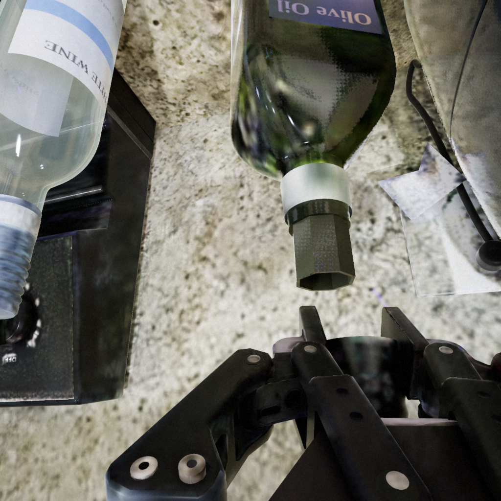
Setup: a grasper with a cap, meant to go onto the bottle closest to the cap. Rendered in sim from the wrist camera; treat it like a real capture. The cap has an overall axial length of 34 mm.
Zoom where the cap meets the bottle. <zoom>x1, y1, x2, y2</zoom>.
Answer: <zoom>250, 250, 450, 450</zoom>
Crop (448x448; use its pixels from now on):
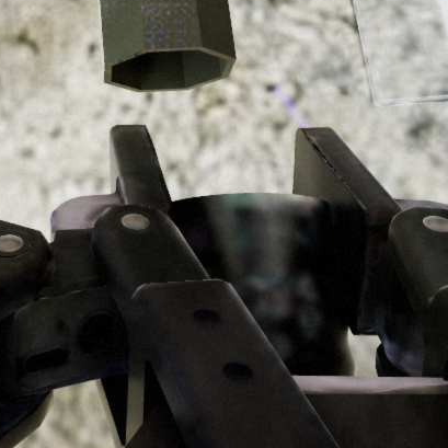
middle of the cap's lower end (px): (238, 211)
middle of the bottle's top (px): (167, 71)
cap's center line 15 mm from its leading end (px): (248, 299)
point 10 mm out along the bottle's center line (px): (173, 122)
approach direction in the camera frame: [-0.02, -0.91, 0.42]
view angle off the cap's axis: 79.3 degrees
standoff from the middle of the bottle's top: 25 mm
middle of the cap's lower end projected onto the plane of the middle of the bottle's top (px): (220, 76)
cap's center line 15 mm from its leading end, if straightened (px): (250, 299)
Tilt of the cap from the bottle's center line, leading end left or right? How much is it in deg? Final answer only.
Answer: right, 1.3 degrees
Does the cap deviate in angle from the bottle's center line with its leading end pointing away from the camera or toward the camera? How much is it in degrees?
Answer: away, 0.5 degrees
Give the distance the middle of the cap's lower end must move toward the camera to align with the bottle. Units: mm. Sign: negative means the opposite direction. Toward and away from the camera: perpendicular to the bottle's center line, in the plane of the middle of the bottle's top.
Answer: 6
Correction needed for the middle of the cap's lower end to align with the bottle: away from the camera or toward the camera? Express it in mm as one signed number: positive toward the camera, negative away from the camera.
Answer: 6
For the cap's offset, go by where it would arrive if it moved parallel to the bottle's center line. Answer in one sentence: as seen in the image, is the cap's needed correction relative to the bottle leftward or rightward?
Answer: Its needed correction is leftward.
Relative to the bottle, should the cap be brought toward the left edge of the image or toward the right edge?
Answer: It should be brought toward the left edge.
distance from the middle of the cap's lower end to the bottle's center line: 11 mm
